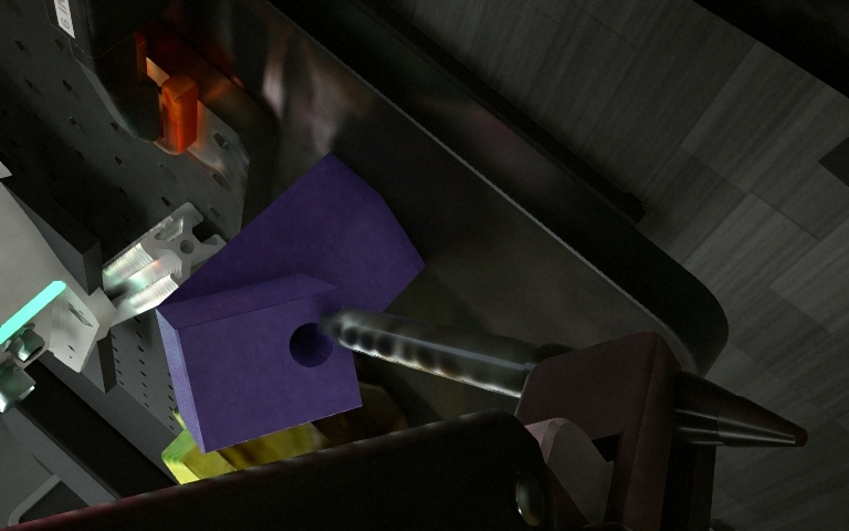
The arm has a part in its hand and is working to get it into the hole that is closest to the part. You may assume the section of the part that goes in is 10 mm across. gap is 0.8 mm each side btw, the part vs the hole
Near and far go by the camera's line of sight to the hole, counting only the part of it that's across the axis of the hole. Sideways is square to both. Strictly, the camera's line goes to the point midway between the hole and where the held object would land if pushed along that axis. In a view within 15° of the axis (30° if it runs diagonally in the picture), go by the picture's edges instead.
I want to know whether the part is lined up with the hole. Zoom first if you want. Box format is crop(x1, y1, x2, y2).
crop(270, 210, 420, 360)
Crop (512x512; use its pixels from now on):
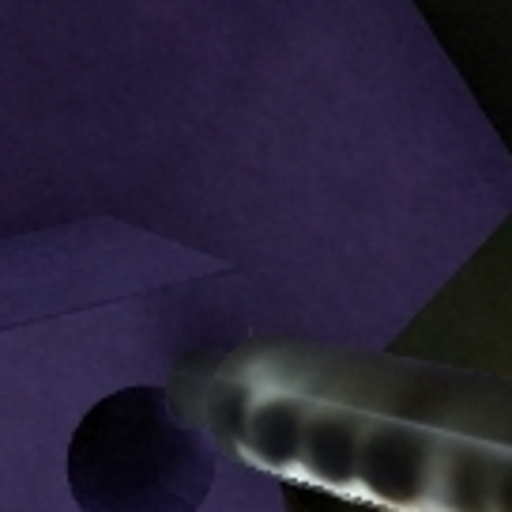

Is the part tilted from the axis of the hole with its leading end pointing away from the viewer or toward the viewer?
Toward

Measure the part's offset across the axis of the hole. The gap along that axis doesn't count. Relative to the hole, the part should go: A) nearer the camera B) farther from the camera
A

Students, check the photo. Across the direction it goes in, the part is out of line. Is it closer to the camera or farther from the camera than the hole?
Farther

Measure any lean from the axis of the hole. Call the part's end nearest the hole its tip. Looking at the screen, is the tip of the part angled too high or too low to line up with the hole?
Too low

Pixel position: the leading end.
(202, 387)

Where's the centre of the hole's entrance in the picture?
(142, 462)

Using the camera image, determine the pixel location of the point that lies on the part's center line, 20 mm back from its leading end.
(313, 414)

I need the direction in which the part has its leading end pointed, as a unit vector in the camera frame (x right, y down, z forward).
[-0.47, -0.04, 0.88]

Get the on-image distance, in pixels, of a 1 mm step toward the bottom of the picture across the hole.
13.6

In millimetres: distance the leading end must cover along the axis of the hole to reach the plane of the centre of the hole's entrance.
2 mm

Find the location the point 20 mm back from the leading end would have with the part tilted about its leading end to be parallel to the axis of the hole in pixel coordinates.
(289, 432)

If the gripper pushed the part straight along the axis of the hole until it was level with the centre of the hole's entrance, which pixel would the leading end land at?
(196, 383)

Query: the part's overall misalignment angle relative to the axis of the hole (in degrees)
6
